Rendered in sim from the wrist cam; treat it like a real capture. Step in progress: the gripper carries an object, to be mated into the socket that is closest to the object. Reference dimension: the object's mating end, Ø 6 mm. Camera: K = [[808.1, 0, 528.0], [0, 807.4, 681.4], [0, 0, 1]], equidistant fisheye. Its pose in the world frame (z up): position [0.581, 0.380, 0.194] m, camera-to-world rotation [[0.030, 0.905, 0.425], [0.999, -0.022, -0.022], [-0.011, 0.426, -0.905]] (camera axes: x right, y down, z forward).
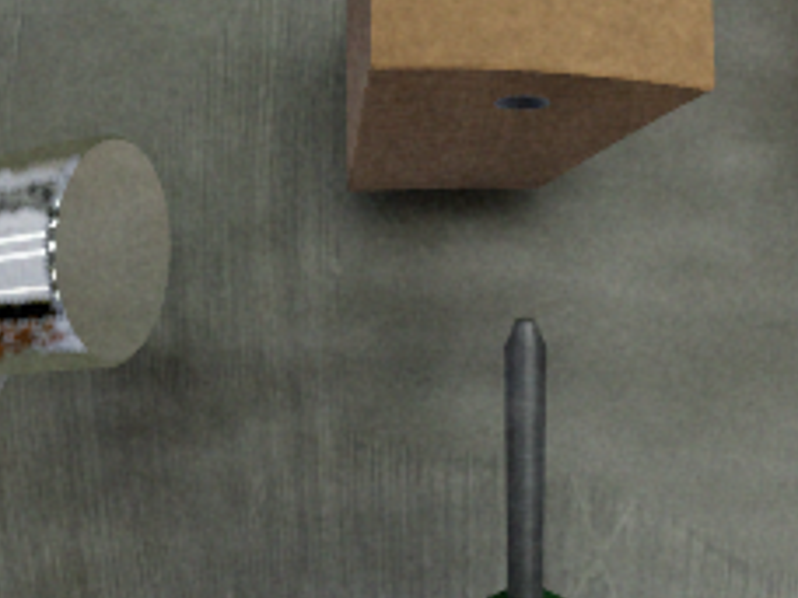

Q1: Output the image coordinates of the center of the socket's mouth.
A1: (522, 103)

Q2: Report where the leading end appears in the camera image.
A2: (525, 319)

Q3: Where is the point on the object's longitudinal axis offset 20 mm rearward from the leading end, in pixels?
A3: (525, 448)

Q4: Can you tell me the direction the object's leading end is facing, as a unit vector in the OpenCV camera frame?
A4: [0.00, -0.80, -0.60]

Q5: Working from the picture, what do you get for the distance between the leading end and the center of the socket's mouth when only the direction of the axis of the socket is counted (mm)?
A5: 32.2

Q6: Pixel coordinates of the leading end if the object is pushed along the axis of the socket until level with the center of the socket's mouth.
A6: (522, 103)

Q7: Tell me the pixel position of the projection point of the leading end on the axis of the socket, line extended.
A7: (525, 319)

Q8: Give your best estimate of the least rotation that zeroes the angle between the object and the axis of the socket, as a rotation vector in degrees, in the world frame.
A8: [0, -12, 1]

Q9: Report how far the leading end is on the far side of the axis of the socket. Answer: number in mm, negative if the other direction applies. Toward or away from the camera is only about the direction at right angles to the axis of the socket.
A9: 0.3

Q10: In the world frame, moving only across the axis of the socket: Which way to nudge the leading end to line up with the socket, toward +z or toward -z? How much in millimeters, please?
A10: 0.3 mm +z

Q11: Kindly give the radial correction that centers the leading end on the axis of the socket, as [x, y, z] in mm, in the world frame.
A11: [0.0, 0.0, 0.3]

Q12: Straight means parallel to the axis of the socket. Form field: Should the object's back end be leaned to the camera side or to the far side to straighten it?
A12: The back end should be leaned 12° to the camera side.

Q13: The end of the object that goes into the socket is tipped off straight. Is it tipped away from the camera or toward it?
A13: toward

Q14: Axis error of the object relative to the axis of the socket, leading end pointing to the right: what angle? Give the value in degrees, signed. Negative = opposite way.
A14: 1

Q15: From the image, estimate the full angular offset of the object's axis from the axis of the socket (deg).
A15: 12
